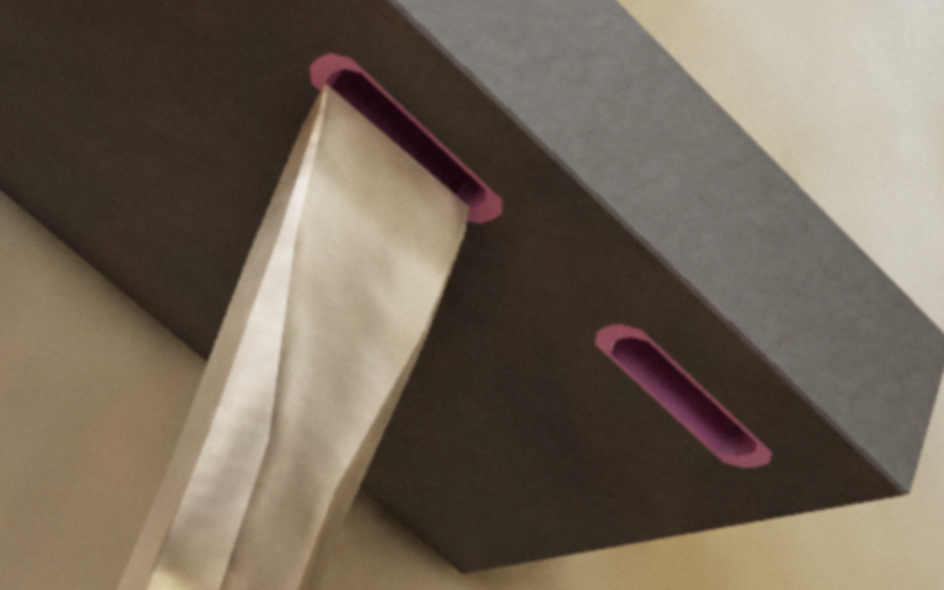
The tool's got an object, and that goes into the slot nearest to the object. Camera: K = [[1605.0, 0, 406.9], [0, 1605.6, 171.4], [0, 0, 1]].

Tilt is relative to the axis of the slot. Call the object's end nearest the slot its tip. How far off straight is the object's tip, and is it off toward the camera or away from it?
11°, away from the camera
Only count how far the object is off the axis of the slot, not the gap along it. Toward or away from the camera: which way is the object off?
Toward the camera
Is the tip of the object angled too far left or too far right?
Too far left
